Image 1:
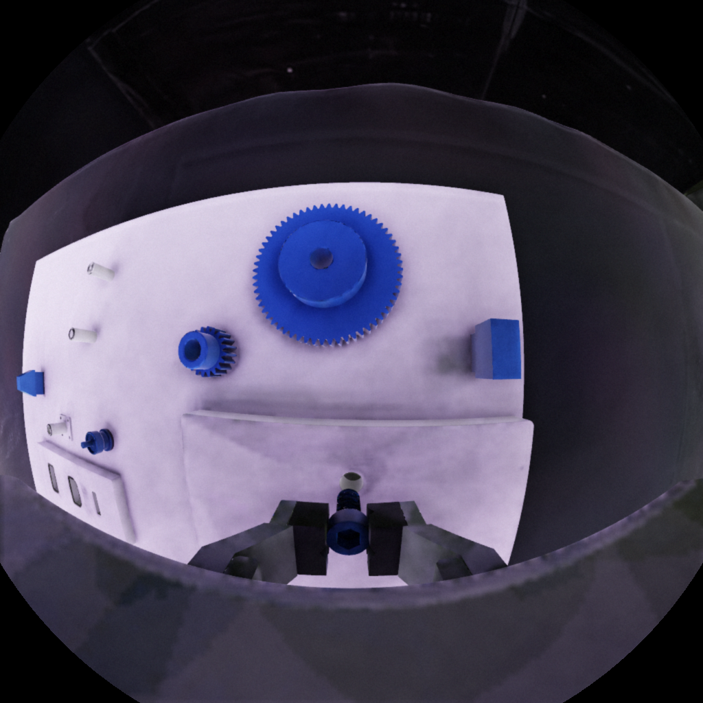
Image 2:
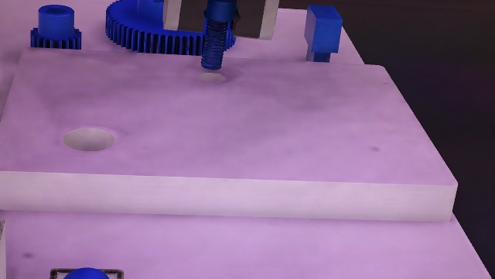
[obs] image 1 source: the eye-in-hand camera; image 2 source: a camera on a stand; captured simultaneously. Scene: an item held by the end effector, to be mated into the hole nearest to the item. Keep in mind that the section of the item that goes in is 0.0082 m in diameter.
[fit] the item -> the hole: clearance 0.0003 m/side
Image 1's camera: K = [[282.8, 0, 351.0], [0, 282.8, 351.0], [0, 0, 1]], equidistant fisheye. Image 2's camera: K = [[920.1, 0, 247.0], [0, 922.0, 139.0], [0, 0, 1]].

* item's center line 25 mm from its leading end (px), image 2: (219, 4)
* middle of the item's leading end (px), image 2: (210, 65)
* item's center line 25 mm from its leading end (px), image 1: (347, 535)
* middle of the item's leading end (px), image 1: (348, 497)
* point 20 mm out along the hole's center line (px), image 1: (348, 506)
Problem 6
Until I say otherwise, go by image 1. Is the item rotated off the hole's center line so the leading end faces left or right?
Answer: left
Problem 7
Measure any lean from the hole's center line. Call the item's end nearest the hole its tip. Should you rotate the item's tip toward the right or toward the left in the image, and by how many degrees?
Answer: Toward the right, 3°
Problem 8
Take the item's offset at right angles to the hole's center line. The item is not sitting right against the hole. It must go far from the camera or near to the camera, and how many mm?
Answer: Near to the camera, by 4 mm.
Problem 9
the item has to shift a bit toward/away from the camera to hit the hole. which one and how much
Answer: toward, 4 mm
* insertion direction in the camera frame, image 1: [0.05, 0.07, 1.00]
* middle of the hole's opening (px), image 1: (351, 483)
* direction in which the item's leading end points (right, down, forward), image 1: [0.00, 0.05, 1.00]
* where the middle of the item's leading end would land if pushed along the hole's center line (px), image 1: (349, 491)
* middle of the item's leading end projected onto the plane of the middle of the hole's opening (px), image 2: (209, 80)
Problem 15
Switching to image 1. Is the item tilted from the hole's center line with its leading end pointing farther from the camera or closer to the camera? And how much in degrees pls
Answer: closer, 1 degree
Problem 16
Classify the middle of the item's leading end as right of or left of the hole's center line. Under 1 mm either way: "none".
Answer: none
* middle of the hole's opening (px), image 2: (210, 77)
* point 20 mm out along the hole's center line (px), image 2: (214, 28)
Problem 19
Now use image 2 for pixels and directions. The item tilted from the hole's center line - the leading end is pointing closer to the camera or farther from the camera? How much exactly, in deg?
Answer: farther, 1 degree
